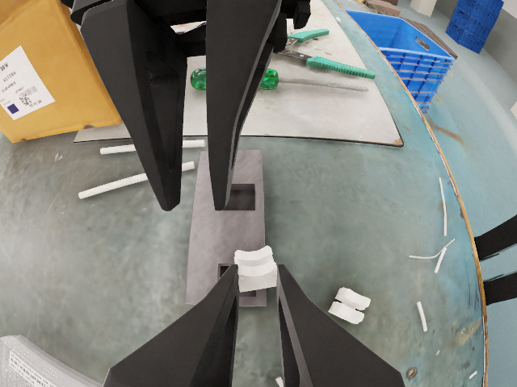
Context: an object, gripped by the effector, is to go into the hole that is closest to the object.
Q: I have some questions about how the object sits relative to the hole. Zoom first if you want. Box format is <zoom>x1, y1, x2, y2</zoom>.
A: <zoom>160, 200, 300, 340</zoom>
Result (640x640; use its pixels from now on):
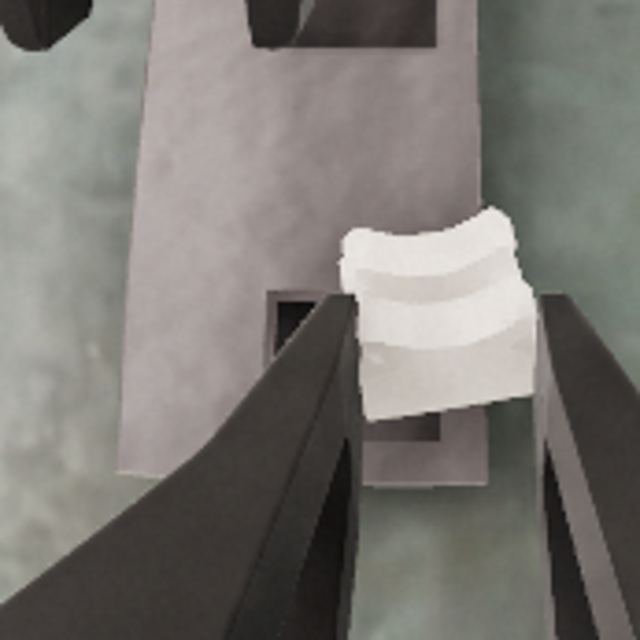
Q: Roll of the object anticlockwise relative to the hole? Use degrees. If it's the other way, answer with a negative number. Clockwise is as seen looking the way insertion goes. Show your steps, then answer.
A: Across its bottom, its midline runs from (354, 360) to (523, 333)
Matched to the hole, that would run from (354, 348) to (526, 346)
So it's rolled about 10° anticlockwise
Answer: 10
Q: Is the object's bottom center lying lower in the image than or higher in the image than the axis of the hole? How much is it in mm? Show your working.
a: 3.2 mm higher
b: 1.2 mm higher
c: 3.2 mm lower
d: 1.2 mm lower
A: Bottom at (440, 348), hole at (350, 364)
Gap along the axis ≈ 7.3 mm
Pushed straight in, it lands at (440, 356)
Its miss has a component of 9.4 px toward the top of the picture
Scale that way ≈ 8.15 px/mm
Offset = 9.4 / 8.15 = 1.2 mm
Answer: b
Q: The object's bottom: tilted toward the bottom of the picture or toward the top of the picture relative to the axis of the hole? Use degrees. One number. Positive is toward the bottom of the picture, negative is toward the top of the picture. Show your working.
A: Bottom at (440, 348)
10 mm back along its center line: (437, 294)
If it were straight, that would be at (438, 335)
The difference has a component of 42.2 px toward the top of the picture
At about 9.24 px/mm, that's 42.2 / 9.24 = 4.6 mm
Its tail end leans asin(4.6 / 10) = 27° that way, so its bottom points toward the bottom of the picture
Answer: 27
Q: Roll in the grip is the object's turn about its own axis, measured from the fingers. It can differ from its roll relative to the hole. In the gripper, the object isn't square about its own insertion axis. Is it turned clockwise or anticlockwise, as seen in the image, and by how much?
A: anticlockwise, 11°
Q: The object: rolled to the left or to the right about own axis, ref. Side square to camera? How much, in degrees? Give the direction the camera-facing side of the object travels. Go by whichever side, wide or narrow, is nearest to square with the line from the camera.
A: right, 8 degrees
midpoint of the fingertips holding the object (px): (448, 336)
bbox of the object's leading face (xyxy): [345, 278, 541, 423]
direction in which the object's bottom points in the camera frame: [0.02, 0.82, 0.57]
